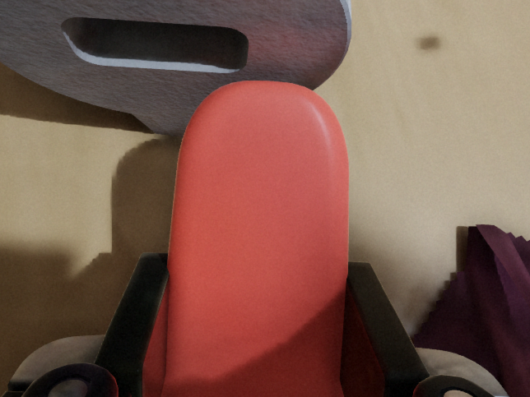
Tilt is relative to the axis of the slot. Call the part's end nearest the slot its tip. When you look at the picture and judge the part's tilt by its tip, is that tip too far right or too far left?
The tip is too far left.
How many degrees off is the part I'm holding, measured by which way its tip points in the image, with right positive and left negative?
-2°
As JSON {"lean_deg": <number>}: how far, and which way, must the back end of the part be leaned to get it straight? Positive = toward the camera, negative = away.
{"lean_deg": 24}
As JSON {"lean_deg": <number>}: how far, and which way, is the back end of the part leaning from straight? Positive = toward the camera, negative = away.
{"lean_deg": -24}
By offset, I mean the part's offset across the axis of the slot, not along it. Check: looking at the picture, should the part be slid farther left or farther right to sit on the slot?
Farther left
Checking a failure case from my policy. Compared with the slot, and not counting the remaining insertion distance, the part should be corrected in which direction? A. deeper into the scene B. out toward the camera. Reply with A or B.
A
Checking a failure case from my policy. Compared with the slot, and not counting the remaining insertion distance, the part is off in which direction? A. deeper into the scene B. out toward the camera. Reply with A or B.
B
